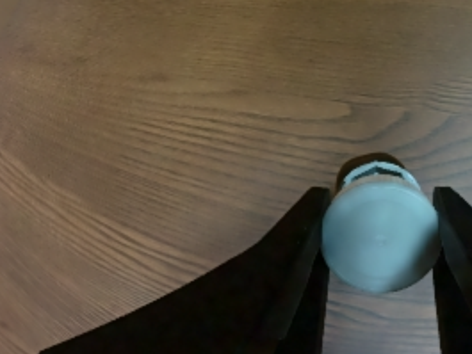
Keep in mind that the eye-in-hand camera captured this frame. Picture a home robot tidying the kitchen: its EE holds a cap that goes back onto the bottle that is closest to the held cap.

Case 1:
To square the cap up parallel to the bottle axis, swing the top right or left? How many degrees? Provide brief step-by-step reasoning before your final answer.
Lower end at (380,226)
10 mm back along its center line: (380,234)
If it were straight, that would be at (380,225)
The difference has a component of 0.1 px right
At about 4.09 px/mm, that's 0.1 / 4.09 = 0.0 mm
Its top leans asin(0.0 / 10) = 0° that way
Final answer: 0 degrees
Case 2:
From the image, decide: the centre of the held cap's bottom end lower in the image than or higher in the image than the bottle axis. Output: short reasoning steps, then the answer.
Lower end at (380,226), bottle at (379,199)
Gap along the axis ≈ 8.1 mm
Pushed straight on, it lands at (380,227)
Its miss has a component of 27.3 px toward the bottom of the picture
Scale that way ≈ 3.22 px/mm
Offset = 27.3 / 3.22 = 8.5 mm
Final answer: Lower
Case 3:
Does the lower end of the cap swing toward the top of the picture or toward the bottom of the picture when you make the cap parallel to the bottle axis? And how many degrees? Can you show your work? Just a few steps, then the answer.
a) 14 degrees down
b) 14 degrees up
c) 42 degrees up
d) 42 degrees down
Lower end at (380,226)
10 mm back along its center line: (380,234)
If it were straight, that would be at (380,225)
The difference has a component of 9.7 px toward the bottom of the picture
At about 3.87 px/mm, that's 9.7 / 3.87 = 2.5 mm
Its top leans asin(2.5 / 10) = 14° that way, so its lower end points toward the top of the picture
Final answer: a
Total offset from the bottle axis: 8.5 mm
